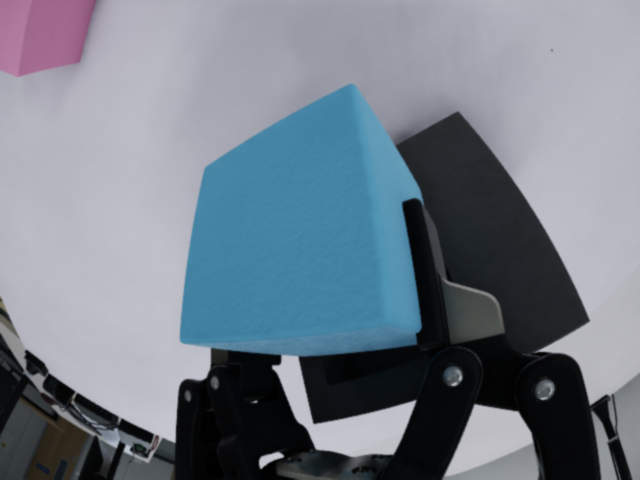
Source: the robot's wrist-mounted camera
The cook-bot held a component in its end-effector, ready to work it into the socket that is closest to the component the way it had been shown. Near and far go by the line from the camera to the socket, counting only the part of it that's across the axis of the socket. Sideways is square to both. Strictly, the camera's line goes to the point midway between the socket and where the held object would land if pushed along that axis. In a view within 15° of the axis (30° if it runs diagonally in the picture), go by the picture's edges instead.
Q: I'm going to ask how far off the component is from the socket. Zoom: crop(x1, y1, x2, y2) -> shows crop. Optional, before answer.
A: crop(150, 100, 530, 480)
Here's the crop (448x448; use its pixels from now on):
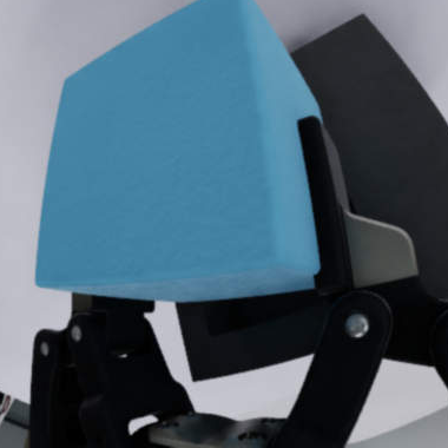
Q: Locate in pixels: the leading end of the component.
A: x=251, y=206
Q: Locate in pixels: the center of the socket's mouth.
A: x=263, y=226
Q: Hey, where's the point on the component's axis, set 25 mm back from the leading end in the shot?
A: x=213, y=184
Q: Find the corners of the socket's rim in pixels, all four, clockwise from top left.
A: x=175, y=186, x=309, y=114, x=382, y=277, x=209, y=337
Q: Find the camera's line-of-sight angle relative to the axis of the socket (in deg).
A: 25.2°
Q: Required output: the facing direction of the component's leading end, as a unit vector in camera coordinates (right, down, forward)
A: [0.54, 0.34, 0.77]
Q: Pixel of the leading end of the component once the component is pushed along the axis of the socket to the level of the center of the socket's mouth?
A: x=260, y=211
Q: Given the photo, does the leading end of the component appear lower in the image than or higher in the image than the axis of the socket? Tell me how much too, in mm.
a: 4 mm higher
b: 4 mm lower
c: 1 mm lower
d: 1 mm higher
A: a
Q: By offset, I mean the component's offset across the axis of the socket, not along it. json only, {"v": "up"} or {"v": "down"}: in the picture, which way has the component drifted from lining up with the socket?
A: {"v": "up"}
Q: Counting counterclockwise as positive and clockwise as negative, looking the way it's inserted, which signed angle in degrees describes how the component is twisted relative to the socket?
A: -12.4°
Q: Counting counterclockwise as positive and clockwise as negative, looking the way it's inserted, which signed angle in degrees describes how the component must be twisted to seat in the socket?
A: 12.4°
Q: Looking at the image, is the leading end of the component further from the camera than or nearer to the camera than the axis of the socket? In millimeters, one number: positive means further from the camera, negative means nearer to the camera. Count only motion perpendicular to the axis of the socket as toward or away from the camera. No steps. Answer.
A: +4
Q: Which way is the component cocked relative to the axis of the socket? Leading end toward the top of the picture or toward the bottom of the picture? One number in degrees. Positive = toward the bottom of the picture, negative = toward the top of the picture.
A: 0.0
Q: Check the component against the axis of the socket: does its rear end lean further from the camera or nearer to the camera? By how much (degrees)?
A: Further, 0.7°
